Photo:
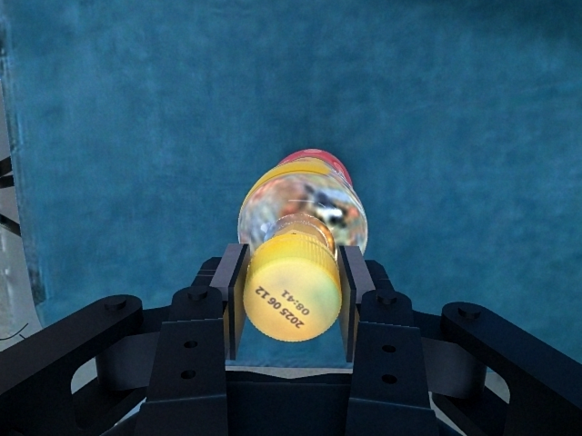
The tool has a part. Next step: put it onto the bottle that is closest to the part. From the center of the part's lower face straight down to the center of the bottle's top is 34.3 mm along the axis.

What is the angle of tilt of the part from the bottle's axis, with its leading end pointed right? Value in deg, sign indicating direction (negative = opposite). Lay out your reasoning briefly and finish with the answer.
Leading end at (293, 275)
10 mm back along its center line: (292, 291)
If it were straight, that would be at (290, 285)
The difference has a component of 2.9 px right
At about 3.2 px/mm, that's 2.9 / 3.2 = 0.9 mm
Its tail end leans asin(0.9 / 10) = 5° that way, so its leading end points left
=> -5
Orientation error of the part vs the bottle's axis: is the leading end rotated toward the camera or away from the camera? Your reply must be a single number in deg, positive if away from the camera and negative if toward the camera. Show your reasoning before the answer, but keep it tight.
If it were straight, the part would be seen about 19° from end-on
It's seen about 30° from end-on
Its tail end leans 30 - 19 = 11° away from the camera, so its leading end points toward the camera
=> -11
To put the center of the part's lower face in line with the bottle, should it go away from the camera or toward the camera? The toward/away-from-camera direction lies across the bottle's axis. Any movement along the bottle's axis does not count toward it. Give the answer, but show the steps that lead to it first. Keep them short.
Leading end at (293, 275), bottle at (296, 259)
Gap along the axis ≈ 34.3 mm
Pushed straight on, it lands at (298, 248)
Its miss has a component of 11.8 px toward the camera
Scale that way ≈ 2.36 px/mm
Offset = 11.8 / 2.36 = 5.0 mm
=> Away
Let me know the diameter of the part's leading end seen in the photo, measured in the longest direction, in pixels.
92 px
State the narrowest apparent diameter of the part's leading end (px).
80 px
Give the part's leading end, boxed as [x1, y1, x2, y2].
[247, 233, 339, 313]
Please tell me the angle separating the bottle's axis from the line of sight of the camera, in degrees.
17 deg
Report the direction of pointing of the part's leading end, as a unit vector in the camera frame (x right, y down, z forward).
[0.02, -0.40, 0.92]
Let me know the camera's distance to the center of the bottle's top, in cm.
18.9 cm
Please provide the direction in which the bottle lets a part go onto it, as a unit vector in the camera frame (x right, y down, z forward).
[0.07, -0.20, 0.98]
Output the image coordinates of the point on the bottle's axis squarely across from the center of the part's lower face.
(290, 289)
